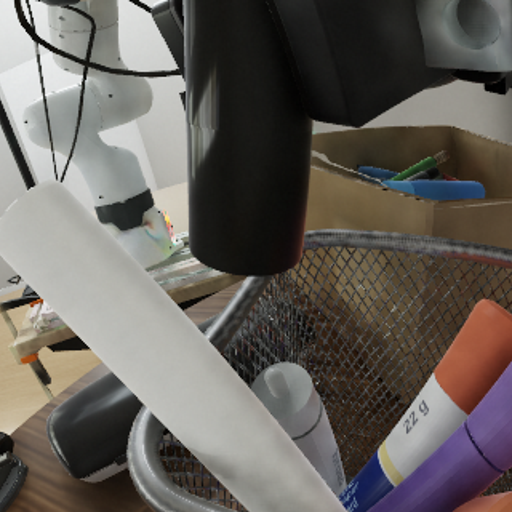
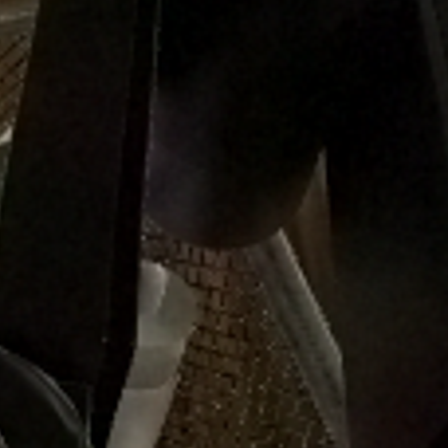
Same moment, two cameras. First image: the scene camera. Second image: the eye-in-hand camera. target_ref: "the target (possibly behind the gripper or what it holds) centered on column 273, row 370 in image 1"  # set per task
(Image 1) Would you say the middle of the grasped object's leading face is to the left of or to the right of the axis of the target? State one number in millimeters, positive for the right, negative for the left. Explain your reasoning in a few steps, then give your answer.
Bottom at (245, 246), target at (273, 370)
Gap along the axis ≈ 28.1 mm
Pushed straight on, it lands at (264, 376)
Its miss has a component of 9.3 px to the left
Scale that way ≈ 4.84 px/mm
Offset = 9.3 / 4.84 = 1.9 mm
Answer: -1.9
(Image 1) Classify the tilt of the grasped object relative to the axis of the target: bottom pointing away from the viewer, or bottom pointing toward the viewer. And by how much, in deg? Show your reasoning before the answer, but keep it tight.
If it were straight, the grasped object would be seen about 68° from end-on
It's seen about 62° from end-on
Its rear end leans 68 - 62 = 6° toward the viewer, so its bottom points away from the viewer
Answer: Away, 6°
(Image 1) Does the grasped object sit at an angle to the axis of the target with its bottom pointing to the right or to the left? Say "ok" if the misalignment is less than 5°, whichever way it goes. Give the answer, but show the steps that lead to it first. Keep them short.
Bottom at (245, 246)
30 mm back along its center line: (248, 58)
If it were straight, that would be at (201, 63)
The difference has a component of 45.9 px to the right
At about 7.3 px/mm, that's 45.9 / 7.3 = 6.3 mm
Its rear end leans asin(6.3 / 30) = 12° that way, so its bottom points to the left
Answer: Left
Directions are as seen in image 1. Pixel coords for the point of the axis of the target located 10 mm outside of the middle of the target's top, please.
(269, 330)
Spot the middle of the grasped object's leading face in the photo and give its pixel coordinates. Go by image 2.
(219, 163)
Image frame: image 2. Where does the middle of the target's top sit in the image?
(153, 274)
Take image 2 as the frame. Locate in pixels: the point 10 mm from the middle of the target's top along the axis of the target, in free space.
(173, 246)
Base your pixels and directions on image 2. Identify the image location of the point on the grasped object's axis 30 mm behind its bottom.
(246, 25)
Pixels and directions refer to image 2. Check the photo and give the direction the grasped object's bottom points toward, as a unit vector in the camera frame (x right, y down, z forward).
[-0.10, 0.46, 0.88]
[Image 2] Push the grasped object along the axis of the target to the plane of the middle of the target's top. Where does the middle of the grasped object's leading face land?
(156, 256)
